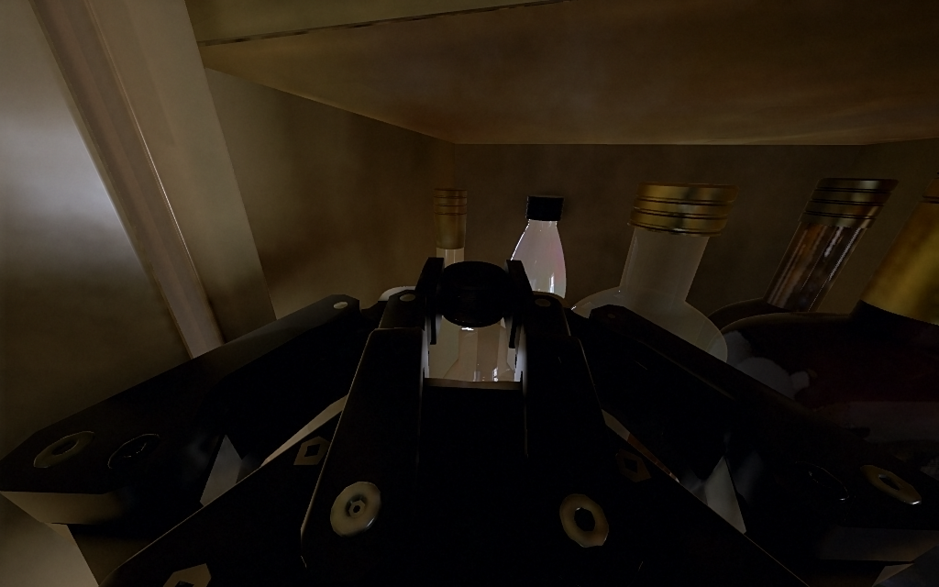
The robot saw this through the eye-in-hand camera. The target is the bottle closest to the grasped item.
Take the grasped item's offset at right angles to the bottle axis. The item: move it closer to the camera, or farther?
Farther
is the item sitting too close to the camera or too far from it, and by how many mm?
too close to the camera, 1.7 mm
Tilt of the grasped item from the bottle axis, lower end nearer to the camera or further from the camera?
Further
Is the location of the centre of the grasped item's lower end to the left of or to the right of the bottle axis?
Left
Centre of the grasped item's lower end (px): (472, 309)
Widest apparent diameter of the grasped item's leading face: 64 px
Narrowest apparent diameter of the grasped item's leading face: 33 px
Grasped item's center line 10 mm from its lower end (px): (473, 290)
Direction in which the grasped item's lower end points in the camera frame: [-0.03, 0.88, 0.47]
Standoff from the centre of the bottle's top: 0.0138 m
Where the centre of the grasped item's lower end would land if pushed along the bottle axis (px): (471, 334)
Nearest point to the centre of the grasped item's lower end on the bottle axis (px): (485, 308)
